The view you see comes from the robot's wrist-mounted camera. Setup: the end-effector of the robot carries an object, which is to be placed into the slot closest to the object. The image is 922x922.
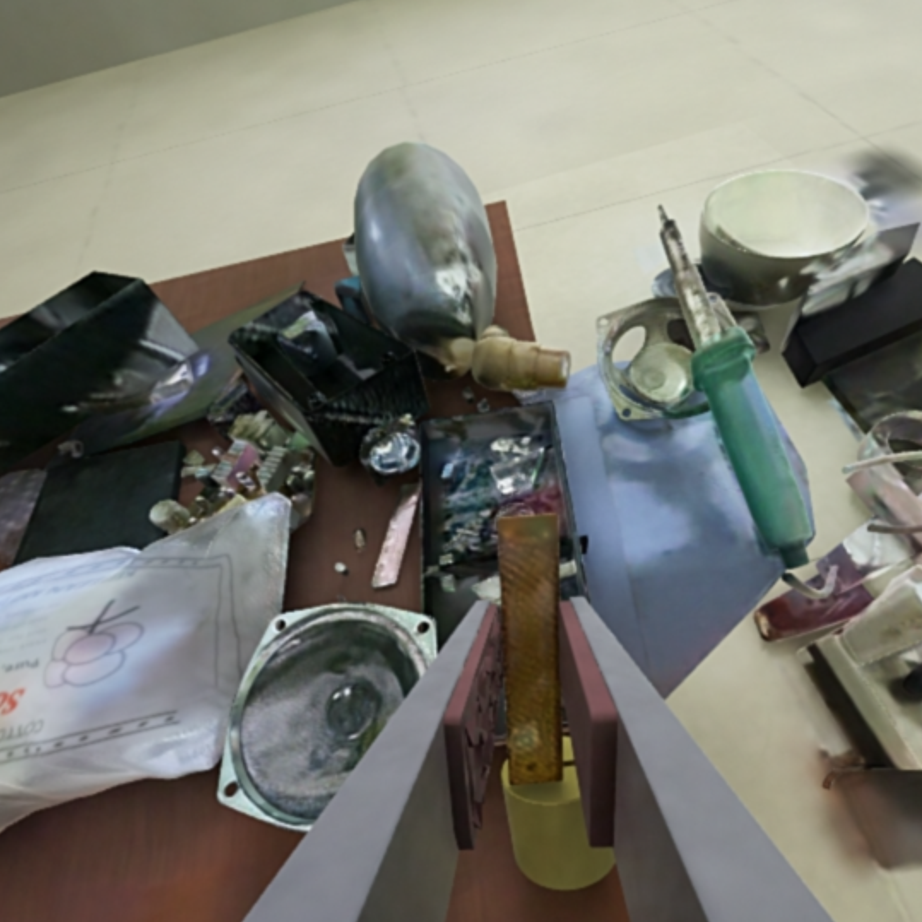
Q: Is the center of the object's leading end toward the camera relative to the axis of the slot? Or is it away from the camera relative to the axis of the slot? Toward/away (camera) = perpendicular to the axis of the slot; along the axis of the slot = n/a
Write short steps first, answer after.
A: Leading end at (535,783), slot at (555,765)
Gap along the axis ≈ 1.2 mm
Pushed straight in, it lands at (536,786)
Its miss has a component of 18.8 px toward the camera
Scale that way ≈ 2.09 px/mm
Offset = 18.8 / 2.09 = 9.0 mm
Answer: toward
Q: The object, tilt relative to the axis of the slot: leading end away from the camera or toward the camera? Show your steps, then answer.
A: If it were straight, the object would be seen about 54° from end-on
It's seen about 50° from end-on
Its back end leans 54 - 50 = 4° toward the camera, so its leading end points away from the camera
Answer: away
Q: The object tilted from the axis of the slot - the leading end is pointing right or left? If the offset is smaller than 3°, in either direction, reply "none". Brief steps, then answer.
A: Leading end at (535,783)
50 mm back along its center line: (529,613)
If it were straight, that would be at (510,612)
The difference has a component of 18.9 px right
At about 4.0 px/mm, that's 18.9 / 4.0 = 4.7 mm
Its back end leans asin(4.7 / 50) = 5° that way, so its leading end points left
Answer: left
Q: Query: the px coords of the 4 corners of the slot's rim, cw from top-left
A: (528,765), (581,758), (582,764), (528,771)
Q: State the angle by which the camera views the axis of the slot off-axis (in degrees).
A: 56
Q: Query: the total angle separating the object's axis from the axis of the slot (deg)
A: 7
